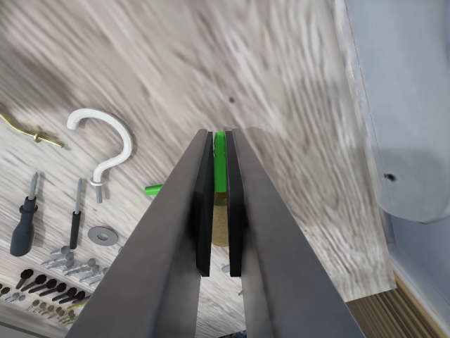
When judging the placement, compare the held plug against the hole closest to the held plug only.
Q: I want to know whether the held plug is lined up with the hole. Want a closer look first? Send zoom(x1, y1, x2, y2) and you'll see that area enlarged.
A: zoom(160, 120, 290, 250)
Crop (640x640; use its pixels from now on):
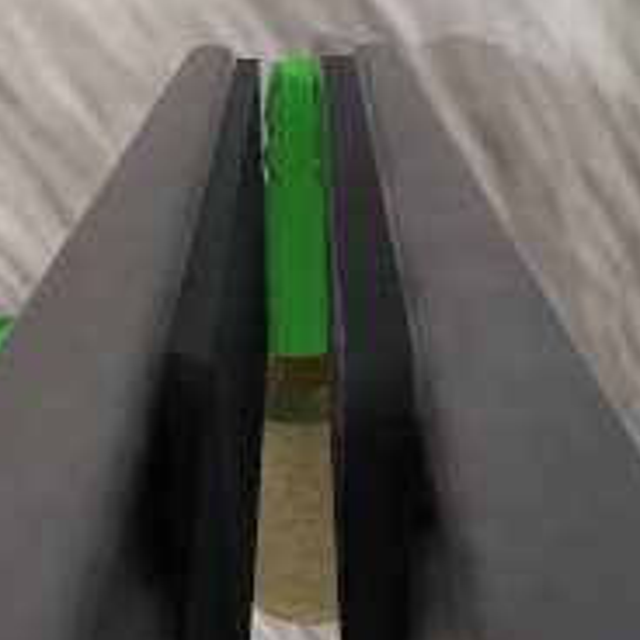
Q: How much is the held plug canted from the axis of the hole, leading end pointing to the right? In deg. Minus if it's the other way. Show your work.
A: Leading end at [301, 347]
20 mm back along its center line: [295, 145]
If it were straight, that would be at [294, 168]
The difference has a component of 2.5 px to the right
At about 10.94 px/mm, that's 2.5 / 10.94 = 0.2 mm
Its tail end leans asin(0.2 / 20) = 1° that way, so its leading end points to the left
Final answer: -1
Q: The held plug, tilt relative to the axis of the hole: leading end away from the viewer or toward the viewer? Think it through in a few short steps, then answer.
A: If it were straight, the held plug would be seen about 52° from end-on
It's seen about 74° from end-on
Its tail end leans 74 - 52 = 22° away from the viewer, so its leading end points toward the viewer
Final answer: toward
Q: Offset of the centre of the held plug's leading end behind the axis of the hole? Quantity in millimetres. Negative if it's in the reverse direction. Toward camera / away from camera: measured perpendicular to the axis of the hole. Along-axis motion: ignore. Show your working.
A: Leading end at [301, 347], hole at [304, 367]
Gap along the axis ≈ 6.0 mm
Pushed straight in, it lands at [302, 393]
Its miss has a component of 26.4 px toward the viewer
Scale that way ≈ 6.24 px/mm
Offset = 26.4 / 6.24 = 4.2 mm
Final answer: -4.2
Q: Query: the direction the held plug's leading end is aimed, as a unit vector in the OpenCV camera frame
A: [0.02, 0.99, 0.16]
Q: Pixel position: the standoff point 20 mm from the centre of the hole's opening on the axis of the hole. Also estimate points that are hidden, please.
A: [298, 203]
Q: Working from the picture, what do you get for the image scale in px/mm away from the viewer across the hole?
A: 6.0
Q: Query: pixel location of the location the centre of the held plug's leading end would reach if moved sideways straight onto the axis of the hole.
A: [302, 322]
